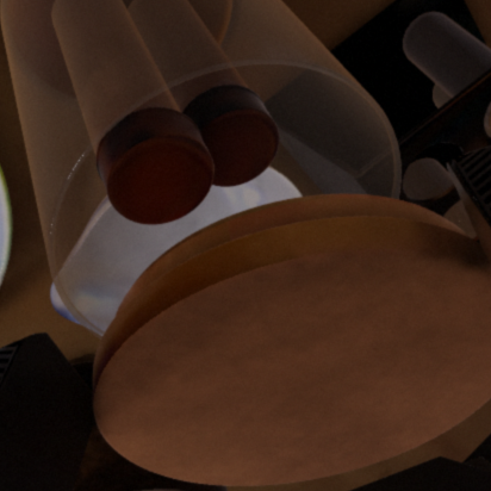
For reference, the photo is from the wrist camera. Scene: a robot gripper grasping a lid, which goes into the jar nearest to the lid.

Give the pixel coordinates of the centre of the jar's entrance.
[239, 224]

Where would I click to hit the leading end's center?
[303, 315]

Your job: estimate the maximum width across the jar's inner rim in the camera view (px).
363

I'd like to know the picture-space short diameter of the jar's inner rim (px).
268

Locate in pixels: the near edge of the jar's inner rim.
[165, 89]

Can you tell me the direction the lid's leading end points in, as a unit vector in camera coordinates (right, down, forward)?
[-0.19, -0.67, 0.71]

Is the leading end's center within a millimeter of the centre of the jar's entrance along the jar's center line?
No

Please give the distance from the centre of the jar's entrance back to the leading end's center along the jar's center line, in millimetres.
28

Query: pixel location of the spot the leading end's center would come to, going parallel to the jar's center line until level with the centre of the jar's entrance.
[265, 246]

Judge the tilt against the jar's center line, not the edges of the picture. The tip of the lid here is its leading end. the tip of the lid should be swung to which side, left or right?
left

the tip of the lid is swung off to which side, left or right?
right

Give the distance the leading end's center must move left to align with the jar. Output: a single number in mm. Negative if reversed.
3

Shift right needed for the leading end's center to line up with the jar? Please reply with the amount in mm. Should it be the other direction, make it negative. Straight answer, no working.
-3

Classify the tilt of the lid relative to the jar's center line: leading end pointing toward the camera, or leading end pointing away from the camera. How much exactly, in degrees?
6° toward

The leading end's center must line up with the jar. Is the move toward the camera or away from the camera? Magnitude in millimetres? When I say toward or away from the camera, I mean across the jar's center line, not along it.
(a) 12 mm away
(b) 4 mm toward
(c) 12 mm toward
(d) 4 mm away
c

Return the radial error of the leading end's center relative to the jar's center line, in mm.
12
